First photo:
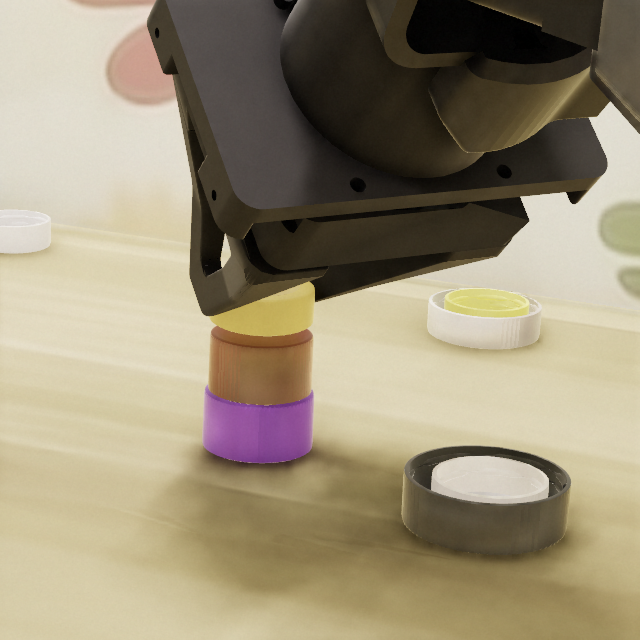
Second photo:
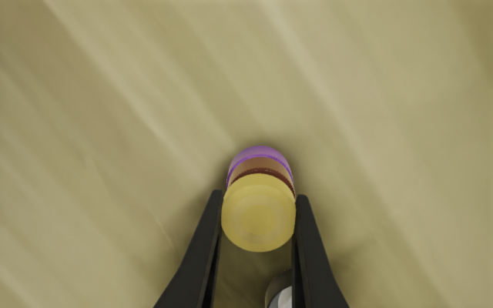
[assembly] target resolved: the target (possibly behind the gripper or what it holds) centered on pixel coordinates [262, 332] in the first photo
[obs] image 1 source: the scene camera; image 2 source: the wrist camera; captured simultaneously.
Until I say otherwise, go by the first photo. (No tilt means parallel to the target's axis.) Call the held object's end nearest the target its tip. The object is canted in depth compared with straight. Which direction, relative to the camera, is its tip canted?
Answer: Away from the camera
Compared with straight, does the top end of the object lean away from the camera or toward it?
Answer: toward
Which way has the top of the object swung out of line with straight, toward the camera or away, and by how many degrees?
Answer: Toward the camera, 4°
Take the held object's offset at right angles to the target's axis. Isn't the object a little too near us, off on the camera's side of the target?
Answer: Yes
